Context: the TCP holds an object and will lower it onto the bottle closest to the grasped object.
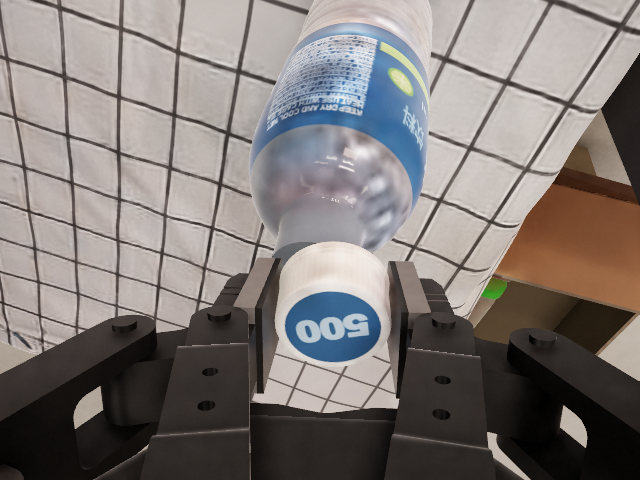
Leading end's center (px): (334, 286)
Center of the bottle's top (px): (311, 273)
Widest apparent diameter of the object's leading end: 110 px
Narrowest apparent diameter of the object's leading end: 86 px
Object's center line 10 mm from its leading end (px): (333, 310)
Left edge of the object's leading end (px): (279, 277)
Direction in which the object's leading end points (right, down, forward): [0.04, -0.56, 0.82]
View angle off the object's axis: 39°
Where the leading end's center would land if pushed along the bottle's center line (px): (337, 271)
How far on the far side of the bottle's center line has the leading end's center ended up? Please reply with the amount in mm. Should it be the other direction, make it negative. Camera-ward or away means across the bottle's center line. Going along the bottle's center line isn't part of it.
-3.2
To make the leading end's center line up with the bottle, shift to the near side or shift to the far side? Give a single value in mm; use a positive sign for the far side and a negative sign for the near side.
3.2
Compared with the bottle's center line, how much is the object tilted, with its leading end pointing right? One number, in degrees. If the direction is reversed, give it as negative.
-5
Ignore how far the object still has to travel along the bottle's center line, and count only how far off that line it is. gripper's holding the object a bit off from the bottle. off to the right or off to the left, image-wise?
to the right
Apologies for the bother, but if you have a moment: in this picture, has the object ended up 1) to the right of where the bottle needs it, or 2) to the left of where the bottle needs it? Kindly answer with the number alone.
1
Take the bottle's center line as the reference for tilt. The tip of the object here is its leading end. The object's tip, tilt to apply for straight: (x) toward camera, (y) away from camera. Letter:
x
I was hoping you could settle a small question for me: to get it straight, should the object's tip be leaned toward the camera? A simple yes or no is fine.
Yes
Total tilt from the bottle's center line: 11°
